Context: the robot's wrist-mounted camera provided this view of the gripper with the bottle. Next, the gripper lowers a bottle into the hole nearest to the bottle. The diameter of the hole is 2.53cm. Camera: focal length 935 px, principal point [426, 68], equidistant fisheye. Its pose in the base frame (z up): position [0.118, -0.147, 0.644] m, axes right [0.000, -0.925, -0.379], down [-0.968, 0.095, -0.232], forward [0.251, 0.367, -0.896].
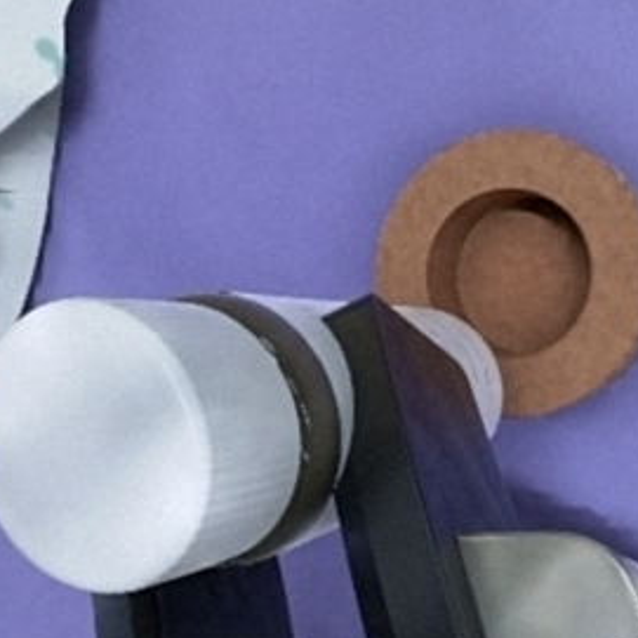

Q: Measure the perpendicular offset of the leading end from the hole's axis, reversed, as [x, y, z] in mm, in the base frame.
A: [17.0, -10.0, 0.0]
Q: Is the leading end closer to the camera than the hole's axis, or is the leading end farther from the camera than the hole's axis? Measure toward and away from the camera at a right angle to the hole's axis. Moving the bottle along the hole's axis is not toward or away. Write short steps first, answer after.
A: Leading end at [424, 391], hole at [506, 273]
Gap along the axis ≈ 7.1 mm
Pushed straight in, it lands at [442, 387]
Its miss has a component of 73.2 px farther from the camera
Scale that way ≈ 6.46 px/mm
Offset = 73.2 / 6.46 = 11.3 mm
Answer: Farther
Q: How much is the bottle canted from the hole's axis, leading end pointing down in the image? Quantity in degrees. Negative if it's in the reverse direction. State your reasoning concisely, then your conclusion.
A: Leading end at [424, 391]
50 mm back along its center line: [255, 423]
If it were straight, that would be at [221, 431]
The difference has a component of 7.9 px up in the image
At about 10.54 px/mm, that's 7.9 / 10.54 = 0.7 mm
Its rear end leans asin(0.7 / 50) = 1° that way, so its leading end points down in the image
Answer: 1
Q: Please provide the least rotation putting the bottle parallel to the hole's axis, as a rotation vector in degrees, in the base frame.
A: [-4, -1, 0]
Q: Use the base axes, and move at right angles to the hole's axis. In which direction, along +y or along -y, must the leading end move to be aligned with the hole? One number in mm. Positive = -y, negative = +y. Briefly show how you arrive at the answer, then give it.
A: Move down in the image ≈ -16.1 mm, along [-1.00, -0.08, 0.00]
Move farther from the camera ≈ -11.3 mm, along [-0.08, 1.00, 0.00]
y: -16.1 × -0.08 + -11.3 × 1.0 = -10.0 mm
Answer: 10.0
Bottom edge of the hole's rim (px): [514, 359]
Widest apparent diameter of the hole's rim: 172 px
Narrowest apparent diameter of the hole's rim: 165 px
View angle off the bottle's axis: 18°
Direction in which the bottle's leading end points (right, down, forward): [0.31, 0.26, 0.92]
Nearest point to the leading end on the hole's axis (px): [491, 271]
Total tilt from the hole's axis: 4°
